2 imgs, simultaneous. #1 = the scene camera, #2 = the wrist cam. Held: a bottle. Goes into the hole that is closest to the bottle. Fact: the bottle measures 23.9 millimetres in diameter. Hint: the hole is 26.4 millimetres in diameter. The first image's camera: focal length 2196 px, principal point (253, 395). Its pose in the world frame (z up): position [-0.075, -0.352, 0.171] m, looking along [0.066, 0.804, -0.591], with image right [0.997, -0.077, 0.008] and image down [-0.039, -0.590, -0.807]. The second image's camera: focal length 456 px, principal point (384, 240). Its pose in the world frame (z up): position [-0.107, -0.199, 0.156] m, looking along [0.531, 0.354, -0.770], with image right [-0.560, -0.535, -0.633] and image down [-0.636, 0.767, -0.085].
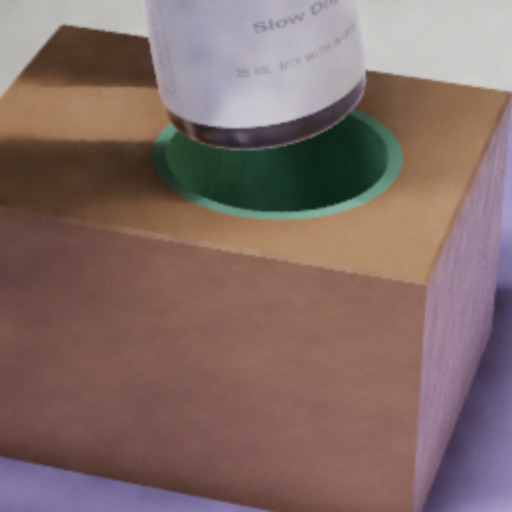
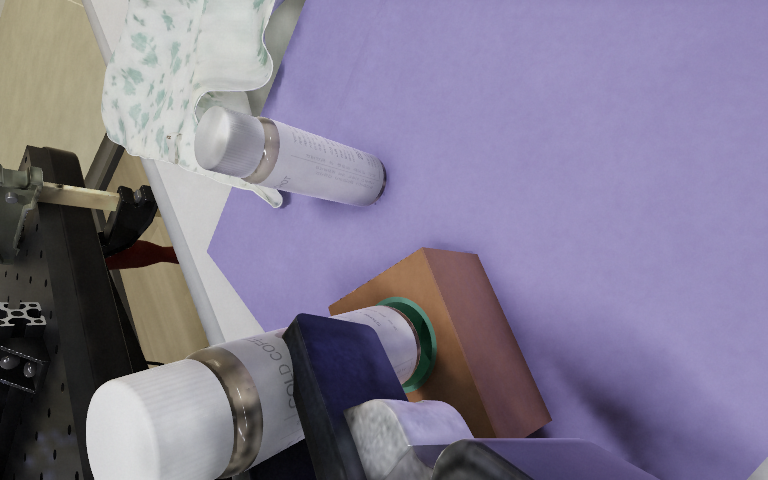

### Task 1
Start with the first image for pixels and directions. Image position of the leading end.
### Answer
(266, 103)

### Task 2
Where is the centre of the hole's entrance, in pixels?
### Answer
(277, 154)

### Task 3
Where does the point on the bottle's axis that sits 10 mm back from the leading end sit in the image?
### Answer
(254, 26)

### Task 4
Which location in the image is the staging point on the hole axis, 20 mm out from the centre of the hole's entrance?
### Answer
(280, 0)

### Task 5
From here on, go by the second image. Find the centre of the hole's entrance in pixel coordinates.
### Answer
(396, 344)

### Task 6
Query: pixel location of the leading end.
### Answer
(387, 344)

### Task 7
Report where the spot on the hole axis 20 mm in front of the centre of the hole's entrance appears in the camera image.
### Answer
(353, 350)

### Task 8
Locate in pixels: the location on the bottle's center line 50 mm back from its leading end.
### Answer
(256, 395)

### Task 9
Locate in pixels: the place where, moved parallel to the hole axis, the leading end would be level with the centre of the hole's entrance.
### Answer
(404, 341)

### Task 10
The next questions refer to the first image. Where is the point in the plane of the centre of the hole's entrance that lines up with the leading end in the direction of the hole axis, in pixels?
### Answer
(265, 166)

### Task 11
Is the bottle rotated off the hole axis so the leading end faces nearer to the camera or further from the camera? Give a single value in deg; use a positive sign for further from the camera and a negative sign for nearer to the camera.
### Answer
0

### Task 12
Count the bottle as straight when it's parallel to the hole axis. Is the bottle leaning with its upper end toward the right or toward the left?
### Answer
Its upper end is leaning toward the left.

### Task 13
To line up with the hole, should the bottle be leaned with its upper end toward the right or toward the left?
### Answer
Its upper end should be leaned toward the right.

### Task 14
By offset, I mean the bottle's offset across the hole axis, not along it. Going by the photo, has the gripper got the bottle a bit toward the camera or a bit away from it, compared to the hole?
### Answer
A bit toward the camera, 3.0 mm.

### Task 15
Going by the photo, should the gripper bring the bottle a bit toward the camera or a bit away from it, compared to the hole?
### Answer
A bit away from the camera, 3.0 mm.
